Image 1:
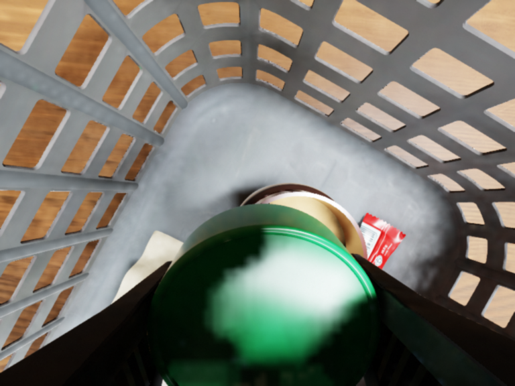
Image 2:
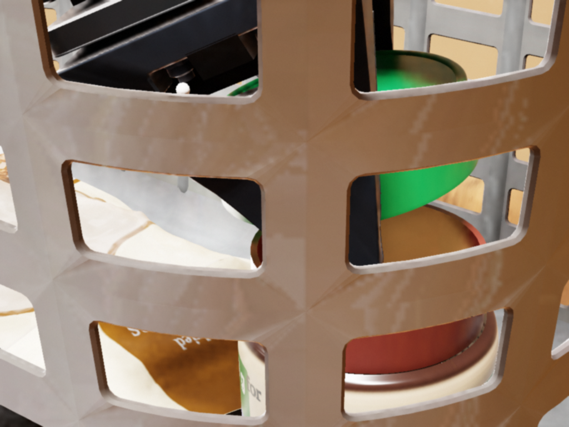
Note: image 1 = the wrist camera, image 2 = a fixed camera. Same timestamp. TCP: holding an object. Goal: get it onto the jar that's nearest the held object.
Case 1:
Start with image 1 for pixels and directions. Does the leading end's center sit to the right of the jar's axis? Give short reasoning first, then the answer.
Leading end at [262, 292], jar at [298, 261]
Gap along the axis ≈ 13.5 mm
Pushed straight on, it lands at [260, 278]
Its miss has a component of 40.6 px to the left
Scale that way ≈ 2.37 px/mm
Offset = 40.6 / 2.37 = 17.1 mm
Answer: no
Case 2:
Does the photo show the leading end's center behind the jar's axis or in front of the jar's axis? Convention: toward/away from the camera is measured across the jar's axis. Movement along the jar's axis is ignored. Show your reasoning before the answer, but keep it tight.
Image 1: leading end at [262, 292], jar at [298, 261]
Image 2: leading end at [348, 170], jar at [368, 246]
Let g be the gap along the axis, d the offset away from image 1's camera, and s the offset to the right in image 1
s ≈ -17.1 mm
In image 1 it looks 2.8 mm out along the axis: 0.35 g + 0.91 d + 0.21 s = 2.8
In image 2 it looks 19.6 mm out along the axis: 0.89 g - 0.1 d - 0.45 s = 19.6
Solving: g = 13.6 mm, d = 1.8 mm
Answer: behind
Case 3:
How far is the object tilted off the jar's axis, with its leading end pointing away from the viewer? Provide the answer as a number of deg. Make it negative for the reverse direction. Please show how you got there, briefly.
If it were straight, the object would be seen about 25° from end-on
It's seen about 35° from end-on
Its back end leans 35 - 25 = 10° away from the viewer, so its leading end points toward the viewer
Answer: -10
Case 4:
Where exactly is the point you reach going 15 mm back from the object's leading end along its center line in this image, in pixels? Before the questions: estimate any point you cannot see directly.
[264, 322]
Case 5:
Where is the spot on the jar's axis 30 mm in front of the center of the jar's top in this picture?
[317, 294]
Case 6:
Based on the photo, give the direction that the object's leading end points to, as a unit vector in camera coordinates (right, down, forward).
[-0.03, -0.21, 0.98]
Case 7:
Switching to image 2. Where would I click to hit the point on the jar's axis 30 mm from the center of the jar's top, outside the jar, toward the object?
[369, 135]
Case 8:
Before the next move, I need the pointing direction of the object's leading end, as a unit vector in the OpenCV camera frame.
[0.20, 0.89, 0.41]
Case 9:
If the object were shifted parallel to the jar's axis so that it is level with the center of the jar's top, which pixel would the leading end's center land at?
[348, 217]
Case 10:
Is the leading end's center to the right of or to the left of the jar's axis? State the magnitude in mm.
left, 5.2 mm
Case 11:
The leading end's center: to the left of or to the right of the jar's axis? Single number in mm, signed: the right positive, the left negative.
-5.2
